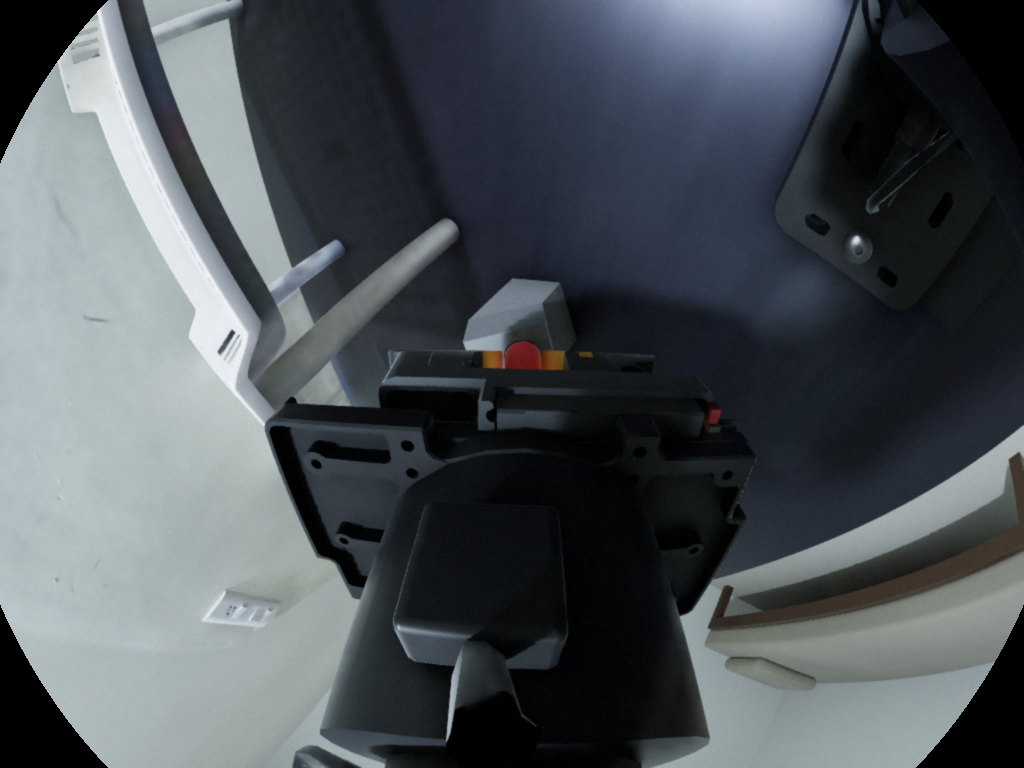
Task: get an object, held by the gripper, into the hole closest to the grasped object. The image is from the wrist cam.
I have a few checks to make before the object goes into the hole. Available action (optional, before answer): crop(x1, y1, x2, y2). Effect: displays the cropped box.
crop(460, 310, 560, 410)
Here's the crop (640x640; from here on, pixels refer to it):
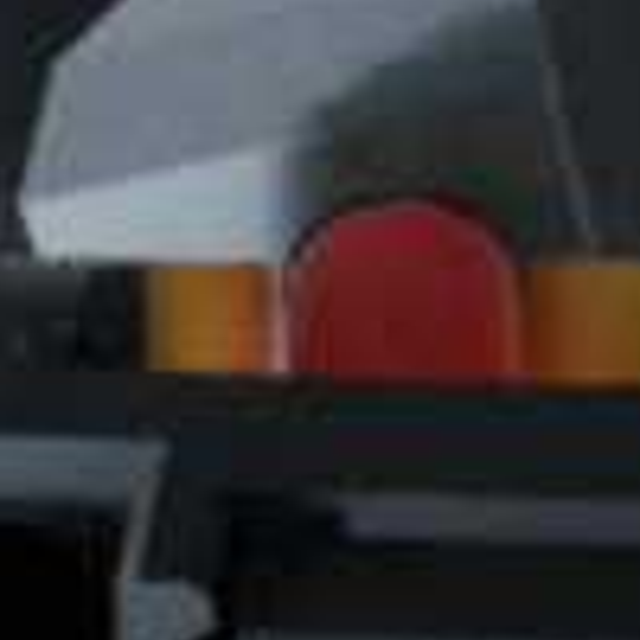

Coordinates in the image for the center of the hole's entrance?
(398, 296)

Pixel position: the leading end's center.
(402, 298)

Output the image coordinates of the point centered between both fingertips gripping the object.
(402, 370)

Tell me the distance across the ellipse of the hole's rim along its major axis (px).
236 px

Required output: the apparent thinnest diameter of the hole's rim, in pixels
200 px

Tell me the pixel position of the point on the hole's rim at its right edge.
(518, 294)

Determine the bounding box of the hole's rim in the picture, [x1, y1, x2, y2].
[281, 193, 515, 394]

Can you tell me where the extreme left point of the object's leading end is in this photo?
(285, 299)

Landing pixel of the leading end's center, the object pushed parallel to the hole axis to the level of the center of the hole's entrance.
(401, 221)

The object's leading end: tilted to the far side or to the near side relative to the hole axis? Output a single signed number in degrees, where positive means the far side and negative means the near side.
+0.3

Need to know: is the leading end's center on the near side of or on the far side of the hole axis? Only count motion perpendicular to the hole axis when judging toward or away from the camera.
Near side

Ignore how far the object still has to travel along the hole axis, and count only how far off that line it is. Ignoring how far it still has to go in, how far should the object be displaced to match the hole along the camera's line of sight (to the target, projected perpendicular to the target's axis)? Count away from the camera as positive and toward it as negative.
+6.4 mm
